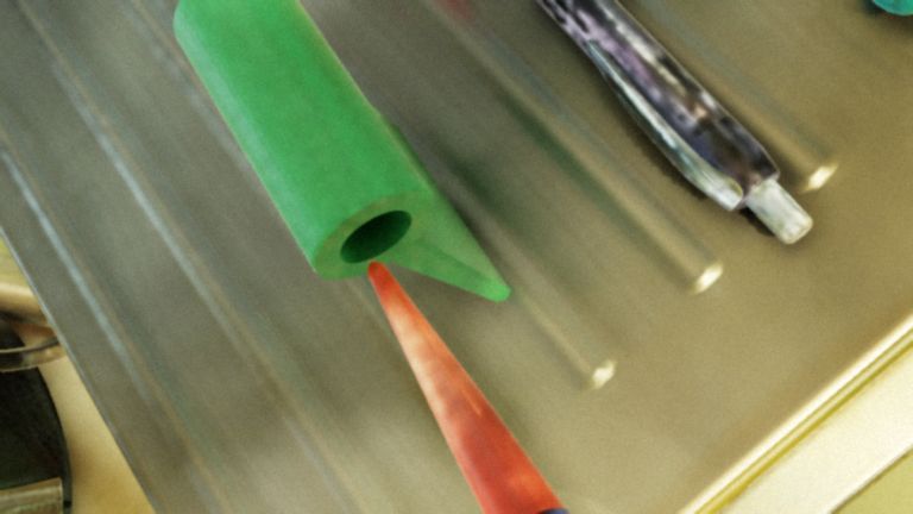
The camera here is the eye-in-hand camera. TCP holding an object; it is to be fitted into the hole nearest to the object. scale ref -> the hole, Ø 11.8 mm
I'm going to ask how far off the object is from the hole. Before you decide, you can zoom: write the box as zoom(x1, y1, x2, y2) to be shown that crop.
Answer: zoom(230, 180, 530, 480)
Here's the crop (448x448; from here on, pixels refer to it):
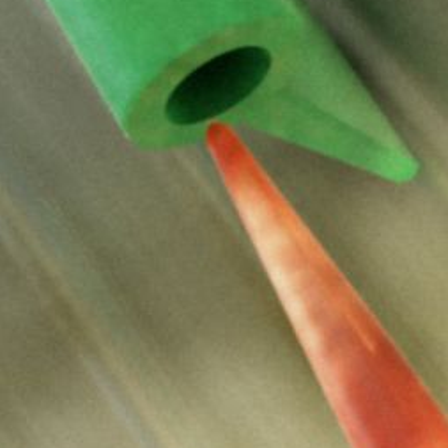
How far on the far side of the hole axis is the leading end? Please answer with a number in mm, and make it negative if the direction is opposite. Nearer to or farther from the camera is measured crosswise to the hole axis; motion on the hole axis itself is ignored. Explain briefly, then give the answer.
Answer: Leading end at (207, 117), hole at (218, 86)
Gap along the axis ≈ 1.4 mm
Pushed straight in, it lands at (200, 106)
Its miss has a component of 7.5 px further from the camera
Scale that way ≈ 4.35 px/mm
Offset = 7.5 / 4.35 = 1.7 mm
Answer: 1.7
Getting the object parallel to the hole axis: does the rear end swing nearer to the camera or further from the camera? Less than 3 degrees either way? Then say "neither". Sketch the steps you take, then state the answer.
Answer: If it were straight, the object would be seen about 66° from end-on
It's seen about 44° from end-on
Its rear end leans 66 - 44 = 22° nearer to the camera, so its leading end points further from the camera
Answer: further
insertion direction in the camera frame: [-0.52, -0.77, 0.36]
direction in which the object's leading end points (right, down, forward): [-0.44, -0.59, 0.68]
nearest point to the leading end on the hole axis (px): (225, 97)
